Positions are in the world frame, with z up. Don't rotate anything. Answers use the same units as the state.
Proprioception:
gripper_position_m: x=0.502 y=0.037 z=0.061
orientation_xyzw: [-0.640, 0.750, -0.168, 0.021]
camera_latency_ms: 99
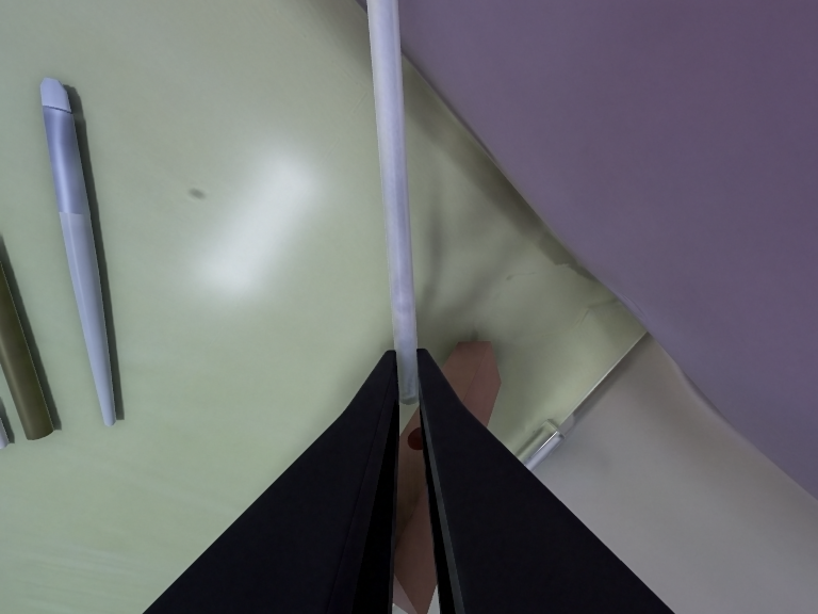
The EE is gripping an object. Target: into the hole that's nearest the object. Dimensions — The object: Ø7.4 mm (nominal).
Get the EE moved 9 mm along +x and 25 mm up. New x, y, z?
x=0.511 y=0.037 z=0.086
